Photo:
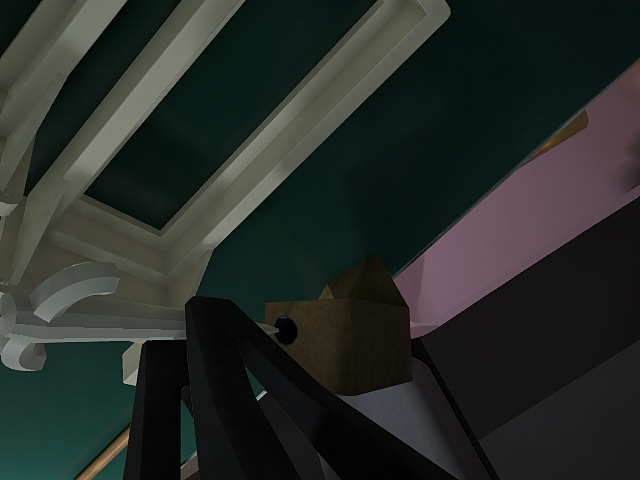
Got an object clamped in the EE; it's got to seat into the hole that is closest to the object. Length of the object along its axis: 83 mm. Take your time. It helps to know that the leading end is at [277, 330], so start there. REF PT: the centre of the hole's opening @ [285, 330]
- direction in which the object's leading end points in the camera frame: [0.50, 0.19, 0.84]
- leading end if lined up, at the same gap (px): [282, 330]
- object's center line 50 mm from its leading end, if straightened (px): [158, 326]
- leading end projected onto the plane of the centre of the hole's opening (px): [281, 330]
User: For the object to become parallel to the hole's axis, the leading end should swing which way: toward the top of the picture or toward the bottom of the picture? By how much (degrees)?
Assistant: up, 1°
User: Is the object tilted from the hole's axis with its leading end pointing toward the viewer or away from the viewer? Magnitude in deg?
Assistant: toward, 2°
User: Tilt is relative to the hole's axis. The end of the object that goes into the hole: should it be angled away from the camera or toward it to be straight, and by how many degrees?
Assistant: Away from the camera, 2°
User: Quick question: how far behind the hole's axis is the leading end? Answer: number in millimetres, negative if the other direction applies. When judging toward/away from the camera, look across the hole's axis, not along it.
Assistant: +2
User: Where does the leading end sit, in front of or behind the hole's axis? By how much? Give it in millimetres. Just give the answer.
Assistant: behind, 2 mm
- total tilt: 2°
